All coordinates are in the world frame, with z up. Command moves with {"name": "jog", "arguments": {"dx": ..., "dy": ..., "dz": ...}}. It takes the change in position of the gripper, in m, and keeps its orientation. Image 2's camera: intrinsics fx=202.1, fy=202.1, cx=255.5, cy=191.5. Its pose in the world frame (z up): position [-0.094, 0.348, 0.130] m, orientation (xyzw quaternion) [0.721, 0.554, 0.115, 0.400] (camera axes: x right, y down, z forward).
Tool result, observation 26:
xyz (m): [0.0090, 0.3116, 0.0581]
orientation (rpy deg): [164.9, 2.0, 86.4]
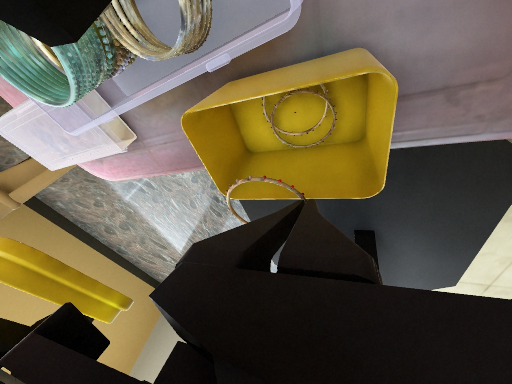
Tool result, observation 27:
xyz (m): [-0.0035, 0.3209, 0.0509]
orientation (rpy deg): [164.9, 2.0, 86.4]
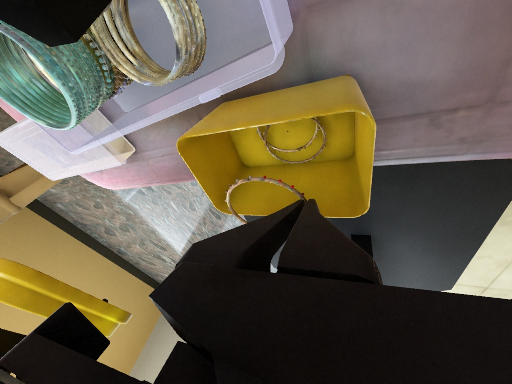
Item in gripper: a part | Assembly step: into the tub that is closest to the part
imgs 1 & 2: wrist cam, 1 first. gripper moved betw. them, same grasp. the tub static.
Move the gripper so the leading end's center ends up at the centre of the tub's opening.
{"name": "jog", "arguments": {"dx": -0.0058, "dy": -0.0023, "dz": -0.0225}}
